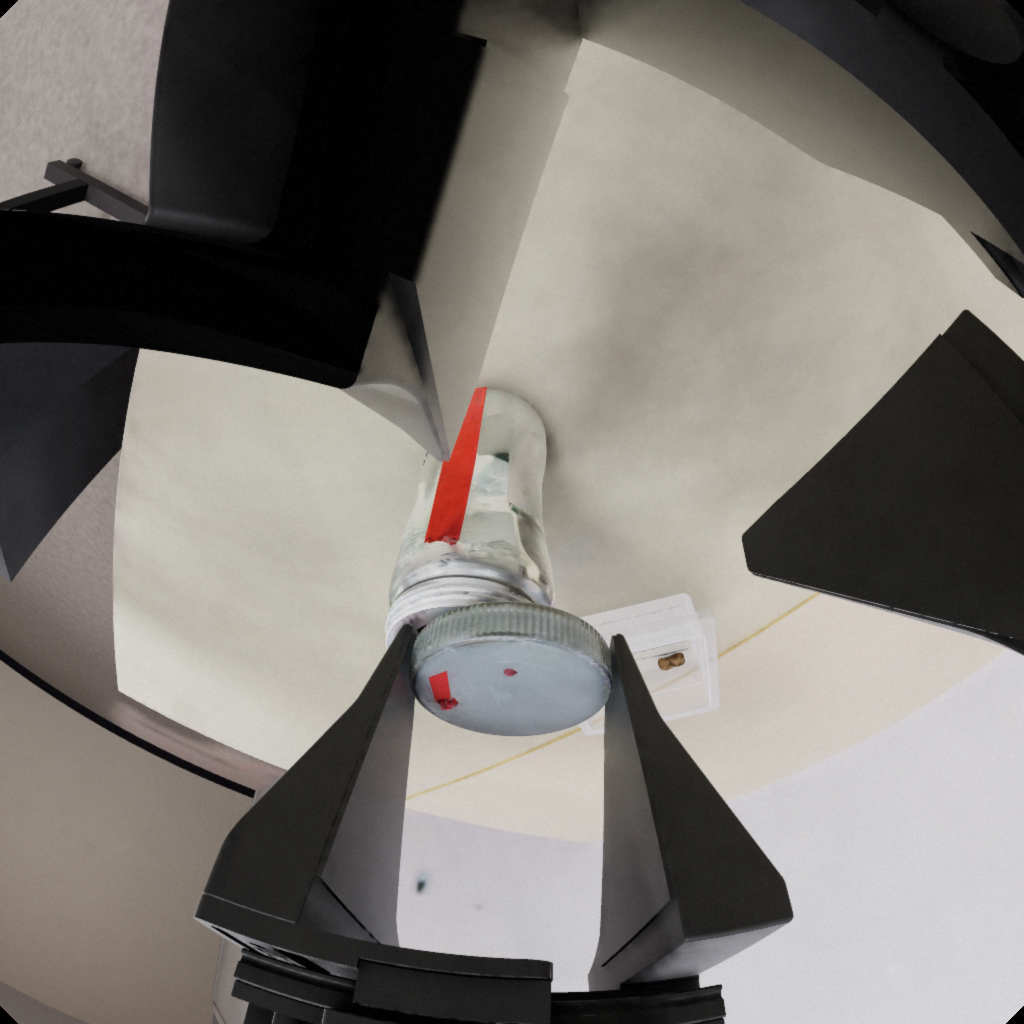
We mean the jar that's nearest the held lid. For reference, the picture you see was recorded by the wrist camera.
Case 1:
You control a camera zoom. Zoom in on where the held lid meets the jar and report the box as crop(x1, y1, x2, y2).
crop(310, 430, 710, 830)
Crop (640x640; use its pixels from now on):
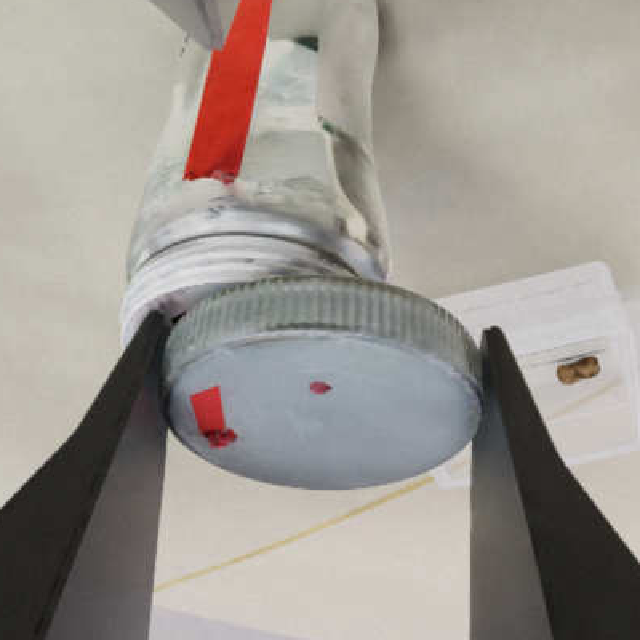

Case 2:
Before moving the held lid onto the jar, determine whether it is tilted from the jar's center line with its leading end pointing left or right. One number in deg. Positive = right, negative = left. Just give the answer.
0

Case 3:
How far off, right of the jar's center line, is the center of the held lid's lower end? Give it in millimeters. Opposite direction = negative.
12.7

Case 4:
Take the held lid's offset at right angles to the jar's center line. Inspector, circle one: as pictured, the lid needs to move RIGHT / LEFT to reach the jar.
Left

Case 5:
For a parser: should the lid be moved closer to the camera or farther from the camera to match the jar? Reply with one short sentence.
It should be moved farther from the camera.

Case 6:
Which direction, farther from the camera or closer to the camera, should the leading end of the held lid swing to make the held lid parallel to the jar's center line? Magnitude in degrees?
closer, 1°

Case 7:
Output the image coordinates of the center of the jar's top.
(248, 360)

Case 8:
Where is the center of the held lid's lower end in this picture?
(322, 372)

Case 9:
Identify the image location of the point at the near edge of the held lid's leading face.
(336, 271)

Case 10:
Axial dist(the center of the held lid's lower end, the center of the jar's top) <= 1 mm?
no

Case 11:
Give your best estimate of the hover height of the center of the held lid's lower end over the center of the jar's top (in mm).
3.4 mm

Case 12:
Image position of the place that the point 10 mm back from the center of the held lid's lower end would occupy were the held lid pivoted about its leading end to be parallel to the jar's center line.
(320, 424)

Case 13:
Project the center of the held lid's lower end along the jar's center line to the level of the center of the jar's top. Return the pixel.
(323, 355)
